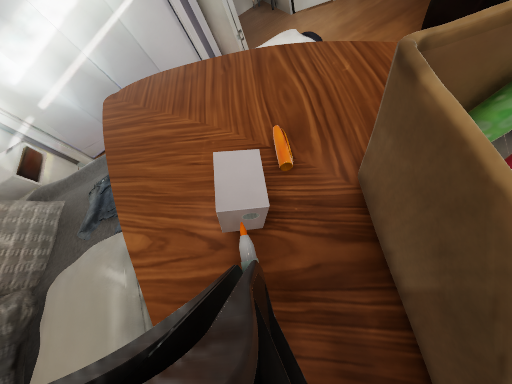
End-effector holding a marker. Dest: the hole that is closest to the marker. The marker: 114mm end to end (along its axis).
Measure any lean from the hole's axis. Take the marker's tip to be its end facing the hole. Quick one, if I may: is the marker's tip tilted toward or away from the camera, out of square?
Toward
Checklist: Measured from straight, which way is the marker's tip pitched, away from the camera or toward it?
The tip is pitched 13.8° toward the camera.
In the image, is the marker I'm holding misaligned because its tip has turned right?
No
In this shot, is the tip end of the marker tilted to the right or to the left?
It's tilted to the left.
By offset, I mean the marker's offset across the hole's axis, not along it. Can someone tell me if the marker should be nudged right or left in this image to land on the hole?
It should be nudged right.
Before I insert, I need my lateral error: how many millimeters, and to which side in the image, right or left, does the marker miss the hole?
7.1 mm, left
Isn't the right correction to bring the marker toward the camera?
No
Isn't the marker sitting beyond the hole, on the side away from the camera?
No
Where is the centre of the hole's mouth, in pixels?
(250, 216)
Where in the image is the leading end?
(241, 221)
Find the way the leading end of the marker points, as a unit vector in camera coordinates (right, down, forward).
[-0.22, -0.95, 0.22]
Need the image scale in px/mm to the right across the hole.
1.4
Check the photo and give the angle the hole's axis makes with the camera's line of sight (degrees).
69.7 degrees
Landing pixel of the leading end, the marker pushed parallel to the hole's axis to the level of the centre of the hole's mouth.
(240, 215)
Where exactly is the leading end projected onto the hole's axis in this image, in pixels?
(251, 222)
